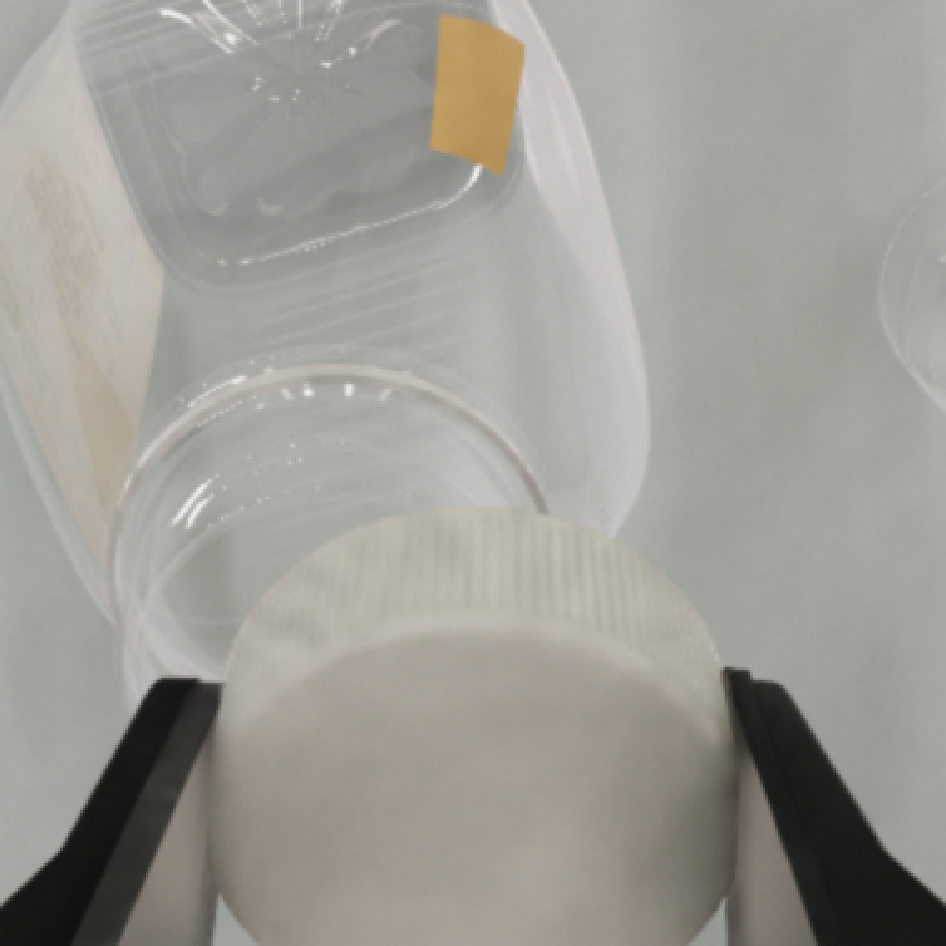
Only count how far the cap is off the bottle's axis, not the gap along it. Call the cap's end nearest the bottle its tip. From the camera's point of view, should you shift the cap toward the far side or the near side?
The near side
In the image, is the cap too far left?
No
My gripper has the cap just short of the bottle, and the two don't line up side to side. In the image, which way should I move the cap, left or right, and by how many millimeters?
Left, 10.8 mm
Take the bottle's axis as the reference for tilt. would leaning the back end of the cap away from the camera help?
yes
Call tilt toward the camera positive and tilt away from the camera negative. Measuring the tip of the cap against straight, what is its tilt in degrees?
-1.8°
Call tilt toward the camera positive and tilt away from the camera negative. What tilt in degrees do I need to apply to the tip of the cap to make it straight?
+1.8°
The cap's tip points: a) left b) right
b
